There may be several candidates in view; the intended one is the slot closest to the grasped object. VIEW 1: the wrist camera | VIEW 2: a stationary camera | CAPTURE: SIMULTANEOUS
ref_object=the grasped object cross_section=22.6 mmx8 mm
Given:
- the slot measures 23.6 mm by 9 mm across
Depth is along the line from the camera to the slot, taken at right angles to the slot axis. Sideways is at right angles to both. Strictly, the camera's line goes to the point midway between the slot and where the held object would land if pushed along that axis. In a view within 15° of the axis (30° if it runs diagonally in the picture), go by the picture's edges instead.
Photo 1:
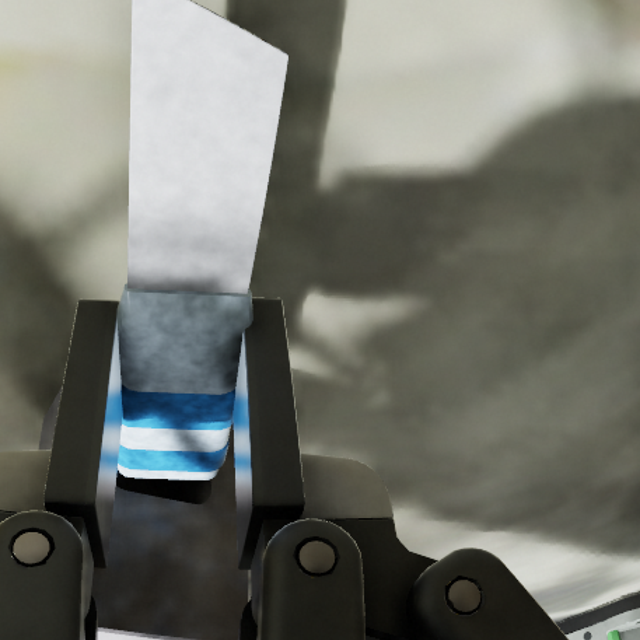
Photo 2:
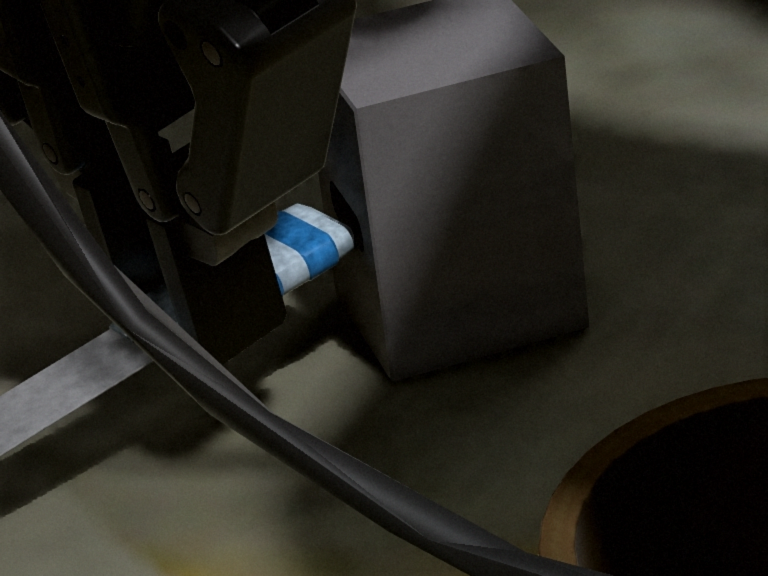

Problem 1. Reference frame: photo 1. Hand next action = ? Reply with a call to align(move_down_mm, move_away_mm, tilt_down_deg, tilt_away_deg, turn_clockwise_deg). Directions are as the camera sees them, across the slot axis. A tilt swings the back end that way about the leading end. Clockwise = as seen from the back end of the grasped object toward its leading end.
align(0.5, 0.0, 19, 8, 1)
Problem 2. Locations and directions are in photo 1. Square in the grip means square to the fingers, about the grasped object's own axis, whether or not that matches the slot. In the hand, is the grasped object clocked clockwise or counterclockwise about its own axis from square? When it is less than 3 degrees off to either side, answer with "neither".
neither
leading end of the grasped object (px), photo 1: (167, 470)
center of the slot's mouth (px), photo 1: (162, 478)
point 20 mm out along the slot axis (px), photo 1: (202, 442)
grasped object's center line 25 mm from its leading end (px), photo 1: (175, 401)
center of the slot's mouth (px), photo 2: (346, 216)
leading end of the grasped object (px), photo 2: (330, 222)
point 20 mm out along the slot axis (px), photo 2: (258, 239)
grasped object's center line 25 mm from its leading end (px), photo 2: (239, 278)
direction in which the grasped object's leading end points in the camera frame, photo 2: [0.76, -0.49, 0.43]
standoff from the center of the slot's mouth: 4 mm
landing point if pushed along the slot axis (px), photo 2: (347, 218)
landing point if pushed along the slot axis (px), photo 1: (160, 476)
